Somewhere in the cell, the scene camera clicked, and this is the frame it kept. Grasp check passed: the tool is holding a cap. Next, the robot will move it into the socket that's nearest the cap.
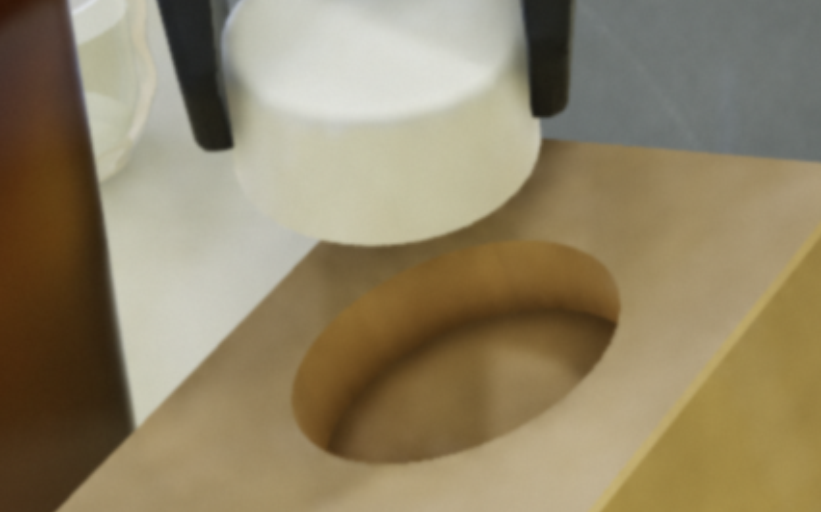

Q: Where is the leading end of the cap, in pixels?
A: [386, 145]

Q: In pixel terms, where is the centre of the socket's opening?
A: [453, 347]

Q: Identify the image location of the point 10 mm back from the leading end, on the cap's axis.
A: [377, 65]

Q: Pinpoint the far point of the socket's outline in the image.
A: [417, 264]

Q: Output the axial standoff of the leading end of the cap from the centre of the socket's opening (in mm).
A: 17.5

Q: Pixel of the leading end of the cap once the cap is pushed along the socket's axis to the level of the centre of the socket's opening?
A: [447, 283]

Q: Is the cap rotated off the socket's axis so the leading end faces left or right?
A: Left

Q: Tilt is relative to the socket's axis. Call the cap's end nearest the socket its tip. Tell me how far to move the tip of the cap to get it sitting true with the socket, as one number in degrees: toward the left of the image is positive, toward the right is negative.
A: -14°

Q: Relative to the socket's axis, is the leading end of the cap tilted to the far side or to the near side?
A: Far side

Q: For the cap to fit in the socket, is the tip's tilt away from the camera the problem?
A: Yes

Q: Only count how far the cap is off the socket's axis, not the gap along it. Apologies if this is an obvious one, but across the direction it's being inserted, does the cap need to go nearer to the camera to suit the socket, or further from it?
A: nearer

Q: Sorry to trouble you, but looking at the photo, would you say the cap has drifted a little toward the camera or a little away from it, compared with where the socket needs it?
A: away

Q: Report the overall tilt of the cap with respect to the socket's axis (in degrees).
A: 18
